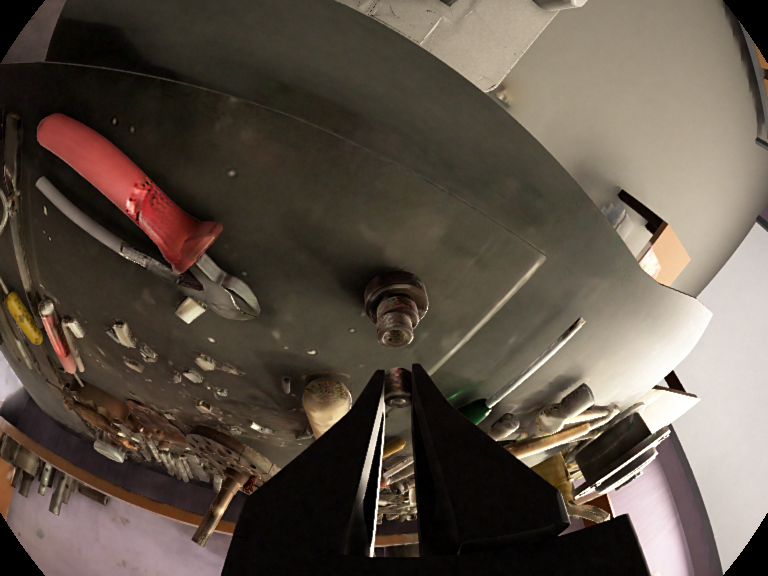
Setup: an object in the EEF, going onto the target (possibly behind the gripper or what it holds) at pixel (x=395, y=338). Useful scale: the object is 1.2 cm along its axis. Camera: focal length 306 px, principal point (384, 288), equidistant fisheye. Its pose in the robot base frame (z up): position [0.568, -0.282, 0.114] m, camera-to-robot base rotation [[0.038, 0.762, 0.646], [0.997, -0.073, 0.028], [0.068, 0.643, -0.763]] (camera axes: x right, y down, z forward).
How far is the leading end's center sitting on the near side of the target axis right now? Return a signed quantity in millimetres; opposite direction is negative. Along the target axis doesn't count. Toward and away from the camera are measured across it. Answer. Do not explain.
+1.9
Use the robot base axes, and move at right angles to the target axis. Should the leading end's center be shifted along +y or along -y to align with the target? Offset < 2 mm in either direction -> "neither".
neither
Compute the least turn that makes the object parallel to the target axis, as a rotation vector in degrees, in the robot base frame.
[-5, -1, 0]
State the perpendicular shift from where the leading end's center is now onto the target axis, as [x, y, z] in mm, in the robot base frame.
[1.9, 0.8, 0.0]
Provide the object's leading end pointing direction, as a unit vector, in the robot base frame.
[-0.02, 0.09, -1.00]
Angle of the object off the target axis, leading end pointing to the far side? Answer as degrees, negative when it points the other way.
-1
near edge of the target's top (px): (394, 326)
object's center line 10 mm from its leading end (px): (398, 397)
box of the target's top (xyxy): [377, 326, 413, 349]
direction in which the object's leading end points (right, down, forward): [0.02, -0.66, 0.75]
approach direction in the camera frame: [-0.07, -0.64, 0.76]
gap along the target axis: 19.9 mm
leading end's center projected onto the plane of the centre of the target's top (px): (393, 335)
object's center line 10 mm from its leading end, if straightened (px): (400, 396)
